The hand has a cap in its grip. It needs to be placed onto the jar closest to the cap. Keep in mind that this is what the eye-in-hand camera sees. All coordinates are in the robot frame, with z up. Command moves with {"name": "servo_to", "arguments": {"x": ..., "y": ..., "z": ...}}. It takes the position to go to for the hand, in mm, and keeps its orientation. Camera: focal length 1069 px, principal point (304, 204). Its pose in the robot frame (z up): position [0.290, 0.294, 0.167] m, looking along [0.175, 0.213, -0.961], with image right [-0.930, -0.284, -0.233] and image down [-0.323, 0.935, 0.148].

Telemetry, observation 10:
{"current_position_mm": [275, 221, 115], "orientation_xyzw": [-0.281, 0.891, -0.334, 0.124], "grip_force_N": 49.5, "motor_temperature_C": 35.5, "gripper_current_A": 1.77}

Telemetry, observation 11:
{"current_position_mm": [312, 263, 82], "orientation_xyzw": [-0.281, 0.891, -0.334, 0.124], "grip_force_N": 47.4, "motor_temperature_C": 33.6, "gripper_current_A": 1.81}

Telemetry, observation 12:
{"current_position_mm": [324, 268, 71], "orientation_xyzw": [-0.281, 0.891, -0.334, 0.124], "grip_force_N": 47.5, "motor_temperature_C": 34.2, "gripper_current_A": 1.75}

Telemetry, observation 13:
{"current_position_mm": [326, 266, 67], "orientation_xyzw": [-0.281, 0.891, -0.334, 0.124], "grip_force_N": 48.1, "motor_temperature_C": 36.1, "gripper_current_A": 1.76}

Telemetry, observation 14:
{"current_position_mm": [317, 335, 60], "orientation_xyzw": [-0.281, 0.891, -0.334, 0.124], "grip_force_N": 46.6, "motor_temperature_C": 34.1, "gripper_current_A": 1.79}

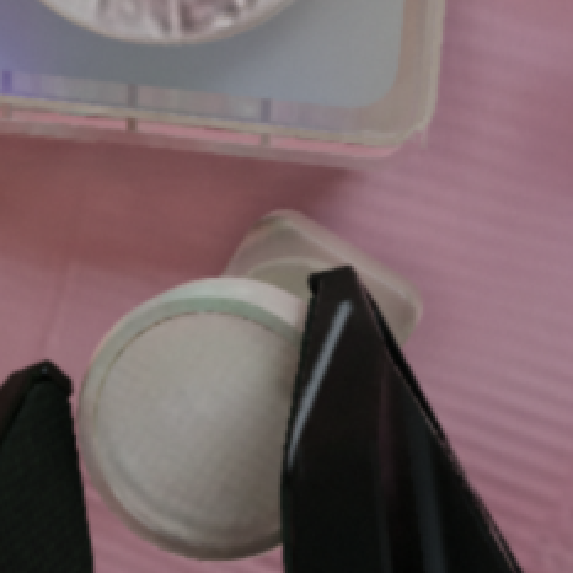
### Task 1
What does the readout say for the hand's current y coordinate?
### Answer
335
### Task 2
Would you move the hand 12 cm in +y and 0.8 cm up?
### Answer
{"name": "servo_to", "arguments": {"x": 317, "y": 455, "z": 68}}
